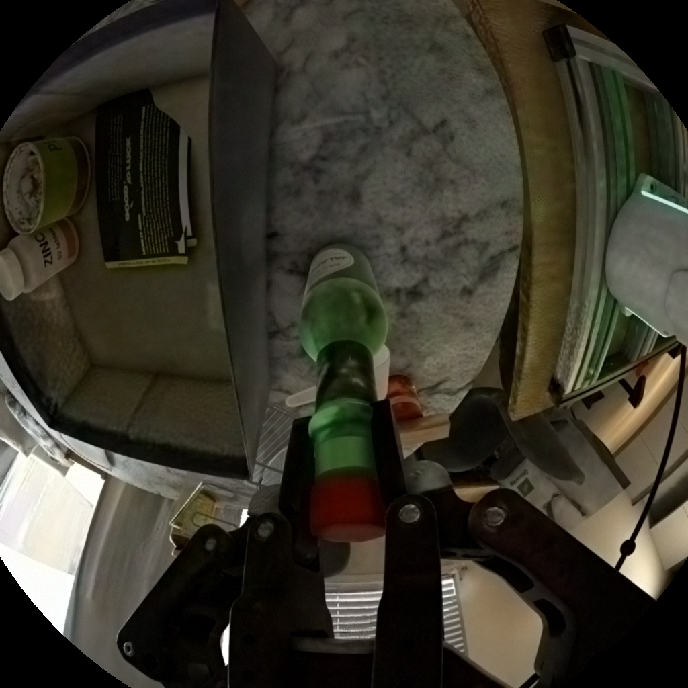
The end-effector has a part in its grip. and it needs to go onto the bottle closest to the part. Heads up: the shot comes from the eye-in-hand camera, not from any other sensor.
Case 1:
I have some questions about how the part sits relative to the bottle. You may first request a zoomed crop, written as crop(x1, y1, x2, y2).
crop(260, 430, 400, 570)
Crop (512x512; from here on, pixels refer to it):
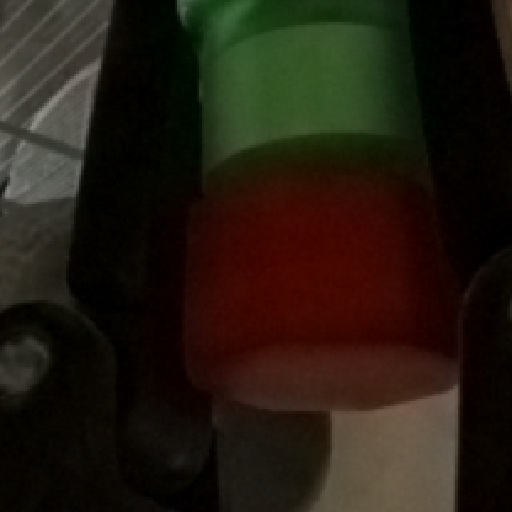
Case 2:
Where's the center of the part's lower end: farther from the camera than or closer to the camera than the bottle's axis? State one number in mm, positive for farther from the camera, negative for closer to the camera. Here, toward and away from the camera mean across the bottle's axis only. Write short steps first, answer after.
Leading end at (327, 234), bottle at (331, 193)
Gap along the axis ≈ 3.2 mm
Pushed straight on, it lands at (325, 201)
Its miss has a component of 7.7 px farther from the camera
Scale that way ≈ 4.81 px/mm
Offset = 7.7 / 4.81 = 1.6 mm
So: 1.6
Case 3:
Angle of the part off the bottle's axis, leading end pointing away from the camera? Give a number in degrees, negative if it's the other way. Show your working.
If it were straight, the part would be seen about 67° from end-on
It's seen about 66° from end-on
Its rear end leans 67 - 66 = 1° closer to the camera, so its leading end points farther from the camera
So: 1
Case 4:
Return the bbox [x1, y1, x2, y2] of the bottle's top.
[201, 133, 460, 241]
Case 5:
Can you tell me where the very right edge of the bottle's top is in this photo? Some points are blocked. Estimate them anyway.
(460, 184)
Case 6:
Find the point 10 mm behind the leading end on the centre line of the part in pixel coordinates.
(330, 341)
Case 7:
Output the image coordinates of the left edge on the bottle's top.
(201, 197)
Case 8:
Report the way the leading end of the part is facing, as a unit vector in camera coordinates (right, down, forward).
[-0.02, -0.57, 0.82]
